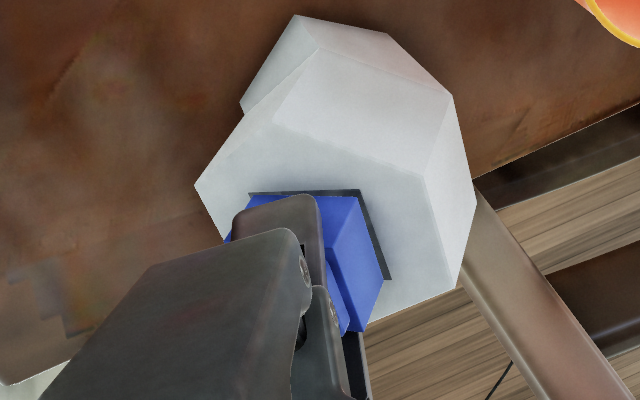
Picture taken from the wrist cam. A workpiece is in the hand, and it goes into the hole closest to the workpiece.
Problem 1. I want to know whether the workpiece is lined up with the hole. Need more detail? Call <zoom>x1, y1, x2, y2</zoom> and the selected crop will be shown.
<zoom>180, 50, 460, 330</zoom>
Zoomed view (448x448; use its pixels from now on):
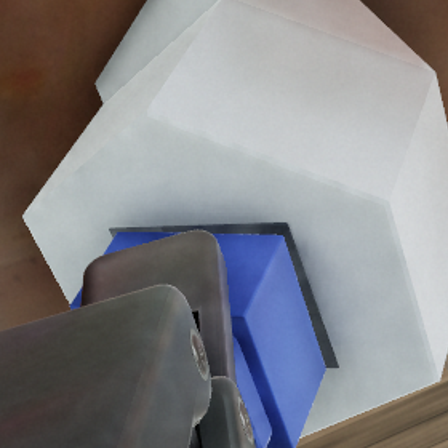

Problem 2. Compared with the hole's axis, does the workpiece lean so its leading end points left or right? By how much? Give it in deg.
Right, 1°

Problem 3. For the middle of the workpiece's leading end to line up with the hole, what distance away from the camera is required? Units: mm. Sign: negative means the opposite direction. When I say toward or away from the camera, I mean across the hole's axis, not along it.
1.7

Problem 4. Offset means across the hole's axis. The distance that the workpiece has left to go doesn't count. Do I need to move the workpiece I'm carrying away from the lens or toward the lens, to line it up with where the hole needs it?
I need to move it away from the lens.

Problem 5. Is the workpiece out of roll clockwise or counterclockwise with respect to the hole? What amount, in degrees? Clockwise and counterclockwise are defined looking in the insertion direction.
Clockwise, 2°

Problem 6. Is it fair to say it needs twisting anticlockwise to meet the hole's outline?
Yes

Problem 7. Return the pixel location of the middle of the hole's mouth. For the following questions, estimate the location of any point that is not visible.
(225, 299)

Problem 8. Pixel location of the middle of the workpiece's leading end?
(223, 300)

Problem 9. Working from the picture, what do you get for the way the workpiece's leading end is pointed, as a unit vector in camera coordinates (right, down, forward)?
[0.36, -0.65, 0.67]

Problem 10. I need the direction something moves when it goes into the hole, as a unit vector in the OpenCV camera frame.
[0.33, -0.65, 0.68]

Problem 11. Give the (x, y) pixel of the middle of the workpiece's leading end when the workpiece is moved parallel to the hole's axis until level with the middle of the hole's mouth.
(227, 293)

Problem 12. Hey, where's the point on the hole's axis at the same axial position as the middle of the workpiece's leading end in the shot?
(221, 306)
